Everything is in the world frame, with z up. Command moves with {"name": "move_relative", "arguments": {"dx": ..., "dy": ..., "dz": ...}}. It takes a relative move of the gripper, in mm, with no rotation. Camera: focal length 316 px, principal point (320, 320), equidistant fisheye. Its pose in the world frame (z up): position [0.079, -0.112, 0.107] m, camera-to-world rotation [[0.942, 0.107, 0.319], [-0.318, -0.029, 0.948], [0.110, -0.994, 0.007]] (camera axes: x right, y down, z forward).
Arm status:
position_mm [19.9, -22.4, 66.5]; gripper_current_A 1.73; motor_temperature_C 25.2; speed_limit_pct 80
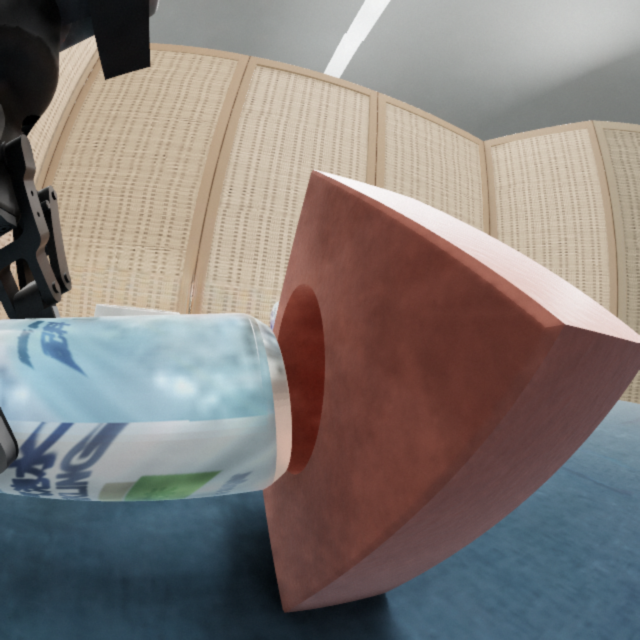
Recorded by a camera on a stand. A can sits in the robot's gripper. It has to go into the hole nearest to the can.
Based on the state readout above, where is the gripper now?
[19.9, -22.4, 66.5]

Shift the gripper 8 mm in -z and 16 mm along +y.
{"name": "move_relative", "arguments": {"dx": 0.0, "dy": 16.0, "dz": -8.0}}
